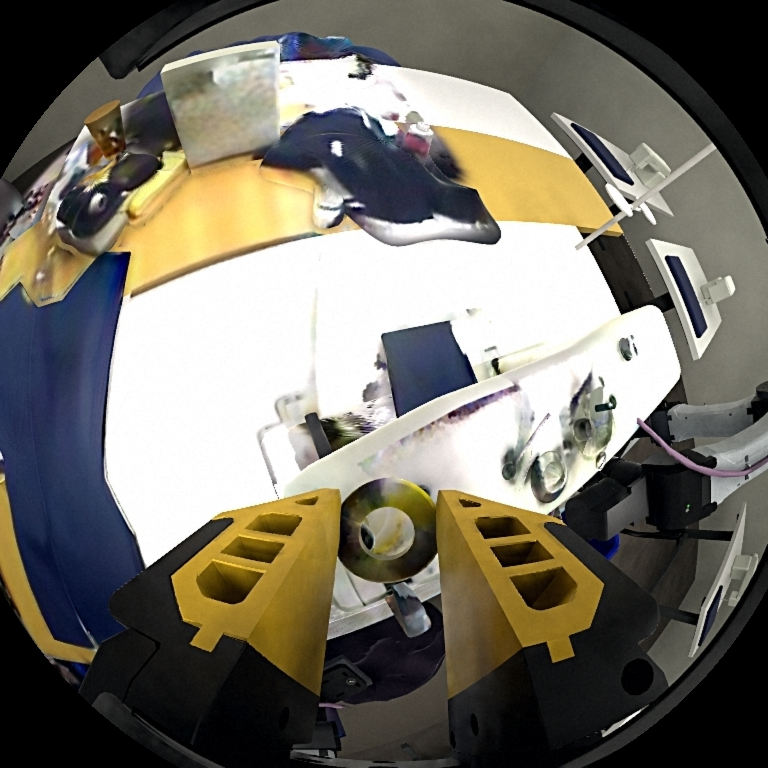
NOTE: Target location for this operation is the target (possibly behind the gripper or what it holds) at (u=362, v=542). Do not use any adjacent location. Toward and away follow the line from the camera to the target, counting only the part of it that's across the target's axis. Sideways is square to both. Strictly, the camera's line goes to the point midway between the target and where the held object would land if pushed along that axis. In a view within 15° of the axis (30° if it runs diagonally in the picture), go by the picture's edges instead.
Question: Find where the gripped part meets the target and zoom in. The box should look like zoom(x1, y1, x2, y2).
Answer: zoom(280, 460, 440, 620)
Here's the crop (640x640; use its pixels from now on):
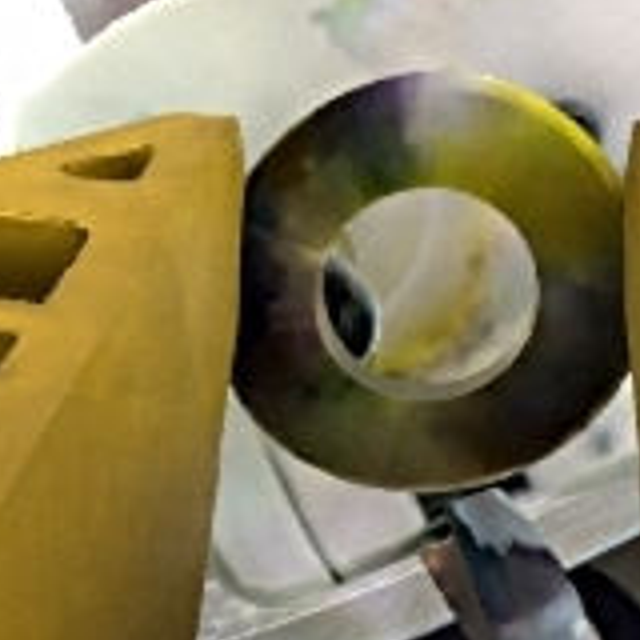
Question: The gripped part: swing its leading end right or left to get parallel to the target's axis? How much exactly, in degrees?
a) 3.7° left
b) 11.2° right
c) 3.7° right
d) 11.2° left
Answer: d
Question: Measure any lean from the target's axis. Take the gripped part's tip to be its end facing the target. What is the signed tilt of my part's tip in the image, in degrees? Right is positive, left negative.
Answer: 11.2°
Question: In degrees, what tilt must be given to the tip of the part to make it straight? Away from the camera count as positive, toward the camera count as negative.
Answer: -11.5°
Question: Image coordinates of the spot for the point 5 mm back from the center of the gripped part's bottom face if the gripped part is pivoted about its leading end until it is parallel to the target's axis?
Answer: [440, 297]
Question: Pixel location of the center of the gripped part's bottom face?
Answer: [424, 281]
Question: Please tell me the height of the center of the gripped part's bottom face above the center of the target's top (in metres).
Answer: 0.0163 m
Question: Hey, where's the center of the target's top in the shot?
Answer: [328, 329]
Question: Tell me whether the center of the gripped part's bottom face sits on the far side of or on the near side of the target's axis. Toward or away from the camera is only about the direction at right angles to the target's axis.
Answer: near side
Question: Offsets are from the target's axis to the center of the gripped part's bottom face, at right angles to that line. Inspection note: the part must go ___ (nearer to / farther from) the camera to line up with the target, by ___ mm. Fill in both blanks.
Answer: Farther from, 4.9 mm
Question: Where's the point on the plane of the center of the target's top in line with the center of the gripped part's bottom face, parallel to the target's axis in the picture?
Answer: [382, 236]
